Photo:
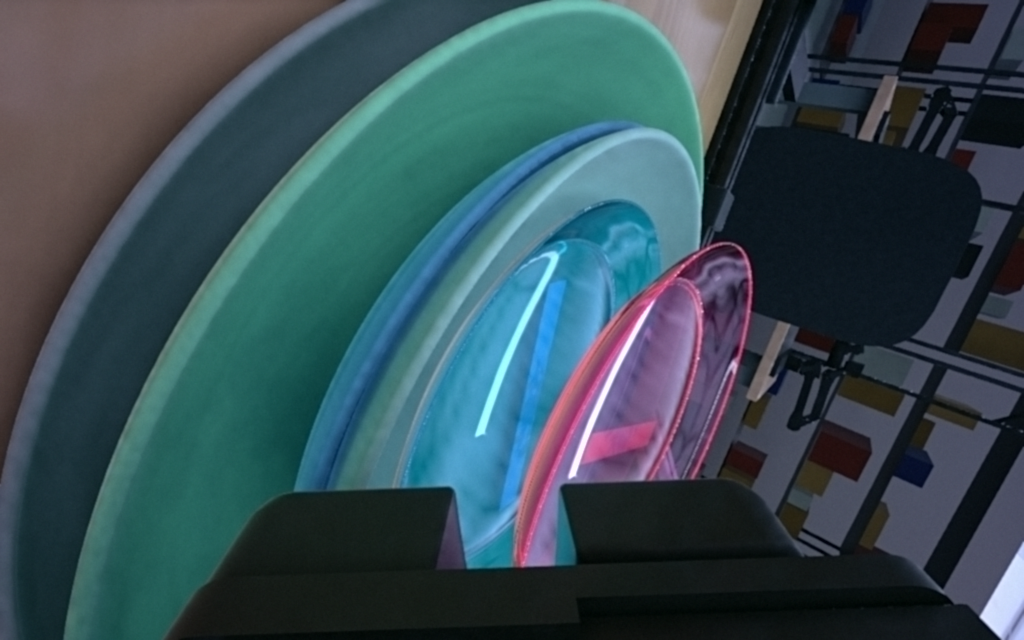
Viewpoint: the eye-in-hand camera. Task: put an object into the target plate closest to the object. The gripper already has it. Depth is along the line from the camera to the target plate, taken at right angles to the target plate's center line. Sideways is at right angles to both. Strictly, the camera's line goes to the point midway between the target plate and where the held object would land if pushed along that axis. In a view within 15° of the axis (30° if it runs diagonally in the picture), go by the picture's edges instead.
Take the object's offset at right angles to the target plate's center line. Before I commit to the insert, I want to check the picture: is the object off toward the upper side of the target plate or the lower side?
It's off toward the upper side in the picture.

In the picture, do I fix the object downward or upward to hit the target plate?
Fix it downward in the picture.

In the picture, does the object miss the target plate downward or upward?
It misses upward in the picture.

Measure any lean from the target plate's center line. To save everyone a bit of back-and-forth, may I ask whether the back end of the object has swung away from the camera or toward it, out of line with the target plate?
Toward

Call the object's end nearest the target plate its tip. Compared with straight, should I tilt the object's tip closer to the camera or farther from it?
Closer to the camera.

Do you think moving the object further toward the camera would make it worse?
No

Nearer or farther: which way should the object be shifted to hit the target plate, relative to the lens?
Nearer

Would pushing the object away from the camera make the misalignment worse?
Yes
